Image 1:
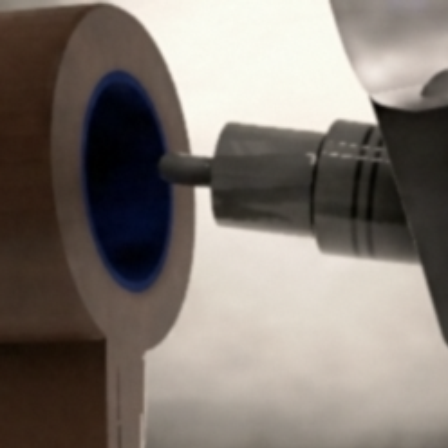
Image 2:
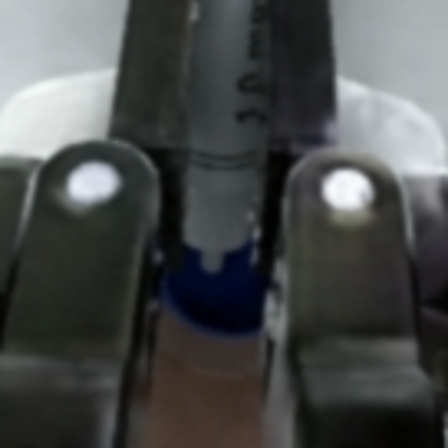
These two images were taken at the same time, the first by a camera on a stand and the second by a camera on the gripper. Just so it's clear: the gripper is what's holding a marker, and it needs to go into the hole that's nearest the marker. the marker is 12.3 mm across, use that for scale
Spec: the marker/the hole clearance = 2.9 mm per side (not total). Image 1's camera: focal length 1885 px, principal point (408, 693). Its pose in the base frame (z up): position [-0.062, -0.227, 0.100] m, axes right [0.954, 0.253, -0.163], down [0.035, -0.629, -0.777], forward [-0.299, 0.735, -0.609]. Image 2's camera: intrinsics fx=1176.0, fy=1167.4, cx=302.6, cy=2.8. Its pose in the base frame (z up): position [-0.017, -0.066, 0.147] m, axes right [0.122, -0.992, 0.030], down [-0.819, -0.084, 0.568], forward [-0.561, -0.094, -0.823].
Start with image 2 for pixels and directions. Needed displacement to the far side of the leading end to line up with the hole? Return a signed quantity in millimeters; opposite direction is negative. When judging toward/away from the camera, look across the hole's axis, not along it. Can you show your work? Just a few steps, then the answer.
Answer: Image 2: leading end at (212, 271), hole at (233, 280)
Image 1: leading end at (158, 166), hole at (129, 183)
Let g be the gap along the axis, d the offset away from image 2's camera, and s the offset to the right in image 2
s ≈ -3.0 mm
In image 2 it looks 1.0 mm out along the axis: 0.67 g + 0.74 d + 0.01 s = 1.0
In image 1 it looks -1.4 mm across the axis (down is positive): 0.94 d + 0.35 s = -1.4
Solving: g = 1.9 mm, d = -0.4 mm
=> 0.4
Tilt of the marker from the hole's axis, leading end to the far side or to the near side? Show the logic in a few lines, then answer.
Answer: Leading end at (212, 271)
30 mm back along its center line: (226, 78)
If it were straight, that would be at (227, 103)
The difference has a component of 28.2 px to the far side
At about 5.02 px/mm, that's 28.2 / 5.02 = 5.6 mm
Its back end leans asin(5.6 / 30) = 11° that way, so its leading end points to the near side
=> near side
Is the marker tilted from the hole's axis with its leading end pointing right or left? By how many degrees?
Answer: right, 1 deg
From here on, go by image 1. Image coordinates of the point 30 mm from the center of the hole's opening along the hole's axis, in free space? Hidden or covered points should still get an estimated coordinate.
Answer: (441, 165)
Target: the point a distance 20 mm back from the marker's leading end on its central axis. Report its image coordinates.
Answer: (365, 192)
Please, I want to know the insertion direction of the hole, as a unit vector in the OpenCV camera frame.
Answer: [-0.96, -0.03, 0.29]
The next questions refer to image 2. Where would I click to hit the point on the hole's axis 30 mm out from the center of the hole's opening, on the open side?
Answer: (250, 115)
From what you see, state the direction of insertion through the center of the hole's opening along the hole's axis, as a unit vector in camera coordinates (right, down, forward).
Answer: [-0.11, 0.82, 0.56]
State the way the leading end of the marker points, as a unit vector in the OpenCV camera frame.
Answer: [-0.09, 0.91, 0.40]
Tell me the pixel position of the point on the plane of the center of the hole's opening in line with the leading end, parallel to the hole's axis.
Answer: (211, 280)
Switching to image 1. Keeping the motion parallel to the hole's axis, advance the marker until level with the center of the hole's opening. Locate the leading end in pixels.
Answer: (140, 167)
